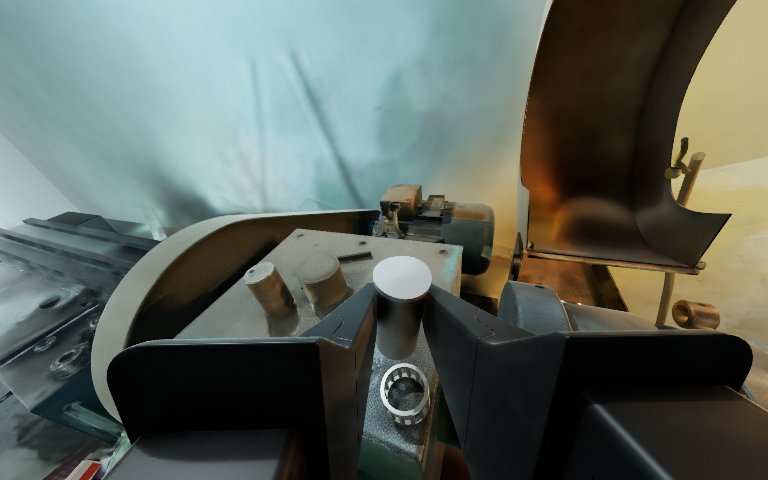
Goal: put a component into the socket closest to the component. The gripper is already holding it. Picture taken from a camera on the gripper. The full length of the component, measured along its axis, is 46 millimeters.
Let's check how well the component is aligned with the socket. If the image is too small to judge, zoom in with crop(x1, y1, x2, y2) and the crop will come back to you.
crop(290, 220, 490, 420)
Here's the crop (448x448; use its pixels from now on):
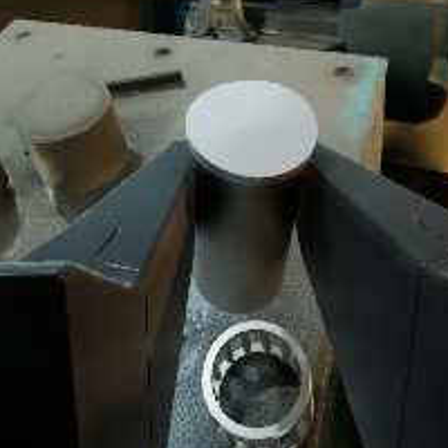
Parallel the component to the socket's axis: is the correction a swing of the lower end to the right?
Yes
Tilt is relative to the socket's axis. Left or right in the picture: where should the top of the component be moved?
Left
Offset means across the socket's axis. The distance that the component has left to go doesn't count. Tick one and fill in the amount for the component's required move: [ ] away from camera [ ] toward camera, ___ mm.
Toward camera, 12.0 mm
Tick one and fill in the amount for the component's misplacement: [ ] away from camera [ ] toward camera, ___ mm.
Away from camera, 12.0 mm
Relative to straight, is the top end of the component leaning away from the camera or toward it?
It leans 4 degrees toward the camera.
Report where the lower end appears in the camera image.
(238, 269)
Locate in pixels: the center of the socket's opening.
(255, 375)
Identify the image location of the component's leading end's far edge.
(229, 229)
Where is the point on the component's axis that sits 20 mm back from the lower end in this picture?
(242, 214)
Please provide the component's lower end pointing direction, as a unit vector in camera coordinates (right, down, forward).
[-0.02, 0.79, 0.61]
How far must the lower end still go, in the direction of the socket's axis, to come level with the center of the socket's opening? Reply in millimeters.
22.6 mm
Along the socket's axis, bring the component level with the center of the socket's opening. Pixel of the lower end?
(249, 321)
